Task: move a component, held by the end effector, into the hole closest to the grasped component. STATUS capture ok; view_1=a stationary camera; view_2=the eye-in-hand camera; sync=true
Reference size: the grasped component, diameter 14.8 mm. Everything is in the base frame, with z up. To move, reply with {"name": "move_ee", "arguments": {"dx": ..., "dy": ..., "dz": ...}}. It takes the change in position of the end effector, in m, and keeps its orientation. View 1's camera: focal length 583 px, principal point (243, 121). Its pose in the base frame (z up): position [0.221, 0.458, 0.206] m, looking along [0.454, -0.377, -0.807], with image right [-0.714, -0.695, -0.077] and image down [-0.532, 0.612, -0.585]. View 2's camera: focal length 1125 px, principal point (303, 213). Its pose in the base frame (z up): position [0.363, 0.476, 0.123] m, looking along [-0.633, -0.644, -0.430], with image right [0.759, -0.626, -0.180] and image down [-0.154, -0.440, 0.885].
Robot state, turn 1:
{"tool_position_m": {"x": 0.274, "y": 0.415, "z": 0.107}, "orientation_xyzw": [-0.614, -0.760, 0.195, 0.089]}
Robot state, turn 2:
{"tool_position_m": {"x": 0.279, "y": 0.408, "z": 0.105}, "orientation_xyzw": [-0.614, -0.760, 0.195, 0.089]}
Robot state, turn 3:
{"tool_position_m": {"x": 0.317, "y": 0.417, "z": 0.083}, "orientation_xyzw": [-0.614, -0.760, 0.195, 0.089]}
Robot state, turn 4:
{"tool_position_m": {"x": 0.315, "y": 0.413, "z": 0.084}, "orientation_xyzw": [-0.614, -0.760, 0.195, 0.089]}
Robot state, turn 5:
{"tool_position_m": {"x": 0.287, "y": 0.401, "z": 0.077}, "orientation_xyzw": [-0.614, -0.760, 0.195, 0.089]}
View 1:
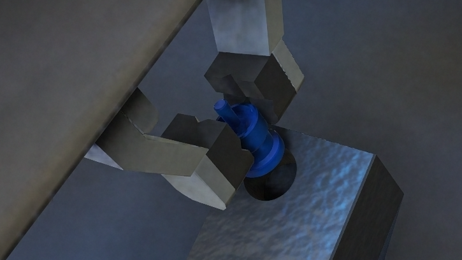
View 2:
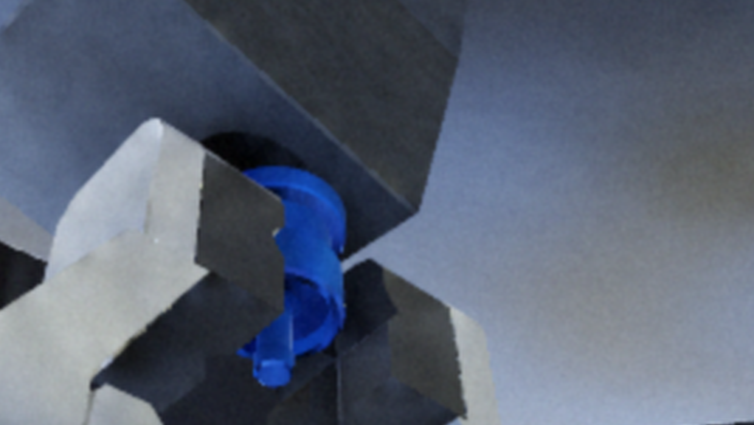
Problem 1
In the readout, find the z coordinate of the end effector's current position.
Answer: 0.077 m
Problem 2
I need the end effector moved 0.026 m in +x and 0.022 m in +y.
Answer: {"name": "move_ee", "arguments": {"dx": 0.026, "dy": 0.022, "dz": 0.000}}
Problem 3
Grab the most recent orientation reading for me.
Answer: [-0.614, -0.760, 0.195, 0.089]
